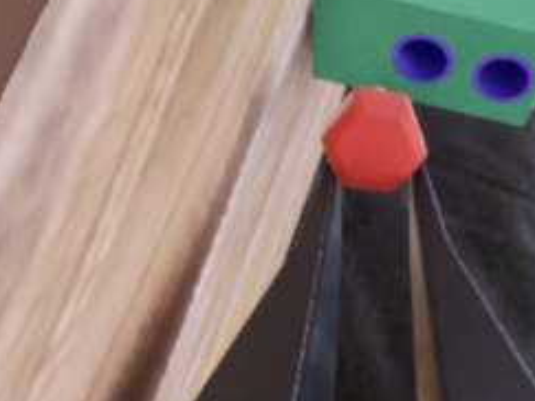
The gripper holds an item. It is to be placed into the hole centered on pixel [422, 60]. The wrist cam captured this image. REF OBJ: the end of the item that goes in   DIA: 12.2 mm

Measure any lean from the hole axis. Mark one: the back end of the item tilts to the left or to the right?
right
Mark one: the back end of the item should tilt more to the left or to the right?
left
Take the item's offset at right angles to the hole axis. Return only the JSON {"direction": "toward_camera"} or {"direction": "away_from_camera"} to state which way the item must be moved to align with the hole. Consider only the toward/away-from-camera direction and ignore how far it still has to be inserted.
{"direction": "toward_camera"}
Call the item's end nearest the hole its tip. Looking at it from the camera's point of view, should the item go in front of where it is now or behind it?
front
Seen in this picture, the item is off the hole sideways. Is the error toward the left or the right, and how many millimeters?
Toward the left, 11 mm
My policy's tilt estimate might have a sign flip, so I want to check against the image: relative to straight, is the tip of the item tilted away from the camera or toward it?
The tip is tilted away from the camera.
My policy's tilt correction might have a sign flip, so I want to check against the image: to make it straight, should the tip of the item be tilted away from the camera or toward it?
The tip should be tilted toward the camera.
